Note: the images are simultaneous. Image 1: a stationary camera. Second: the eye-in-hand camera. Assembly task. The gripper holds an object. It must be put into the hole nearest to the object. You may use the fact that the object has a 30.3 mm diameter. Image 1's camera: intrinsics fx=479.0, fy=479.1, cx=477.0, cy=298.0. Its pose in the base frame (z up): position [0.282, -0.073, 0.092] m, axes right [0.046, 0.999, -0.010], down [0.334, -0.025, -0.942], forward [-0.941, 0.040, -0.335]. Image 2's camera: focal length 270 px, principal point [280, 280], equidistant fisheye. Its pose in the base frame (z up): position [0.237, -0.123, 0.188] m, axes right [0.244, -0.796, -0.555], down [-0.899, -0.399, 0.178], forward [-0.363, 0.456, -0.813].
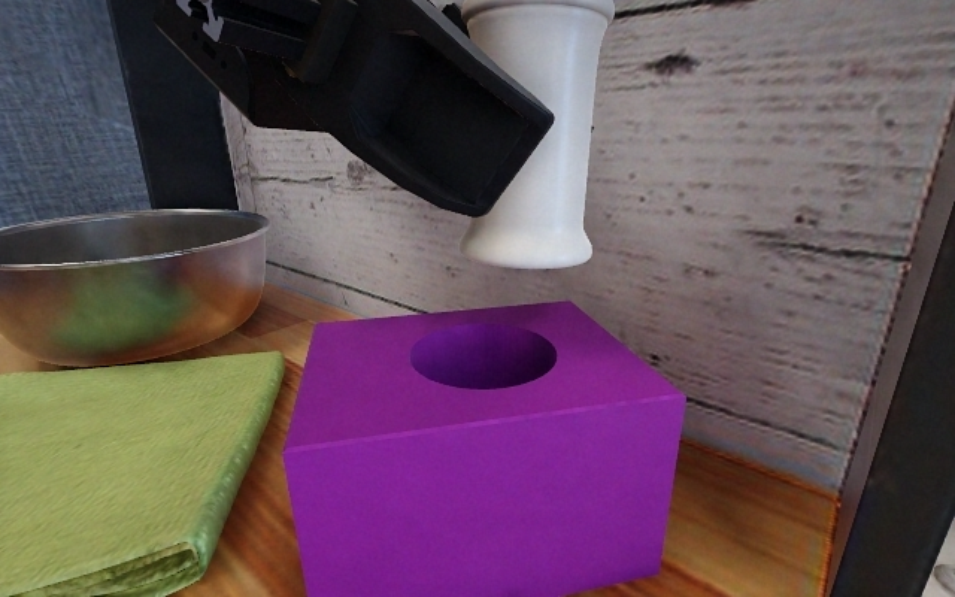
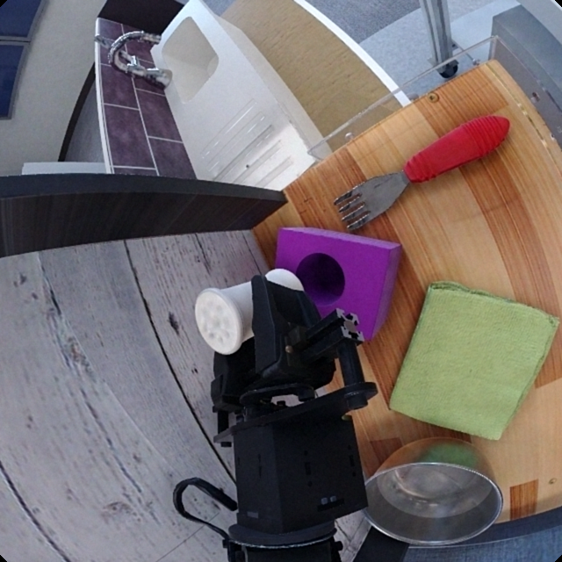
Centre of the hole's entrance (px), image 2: [319, 280]
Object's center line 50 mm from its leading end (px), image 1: [537, 9]
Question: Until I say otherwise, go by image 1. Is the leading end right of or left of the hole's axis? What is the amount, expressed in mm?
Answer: Right, 9.1 mm
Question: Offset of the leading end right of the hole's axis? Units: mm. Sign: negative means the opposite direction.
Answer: 9.1
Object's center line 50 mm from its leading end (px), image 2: [215, 322]
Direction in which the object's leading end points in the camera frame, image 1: [-0.02, 0.96, 0.29]
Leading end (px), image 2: [283, 294]
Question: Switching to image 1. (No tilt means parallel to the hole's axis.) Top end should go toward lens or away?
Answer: toward
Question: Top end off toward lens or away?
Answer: away
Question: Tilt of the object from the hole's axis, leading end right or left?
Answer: Left
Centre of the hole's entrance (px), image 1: [483, 351]
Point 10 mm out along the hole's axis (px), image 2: [311, 283]
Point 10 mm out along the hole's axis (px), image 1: [482, 310]
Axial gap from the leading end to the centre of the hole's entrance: 19.6 mm
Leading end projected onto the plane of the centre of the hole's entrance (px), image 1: [522, 333]
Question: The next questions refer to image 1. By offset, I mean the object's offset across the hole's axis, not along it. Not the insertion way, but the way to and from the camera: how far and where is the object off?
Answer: 10.7 mm too far from the camera
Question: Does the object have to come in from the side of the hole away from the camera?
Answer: Yes
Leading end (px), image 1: [524, 255]
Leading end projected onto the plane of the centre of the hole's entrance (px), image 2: [300, 287]
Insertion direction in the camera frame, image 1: [0.01, 0.94, 0.33]
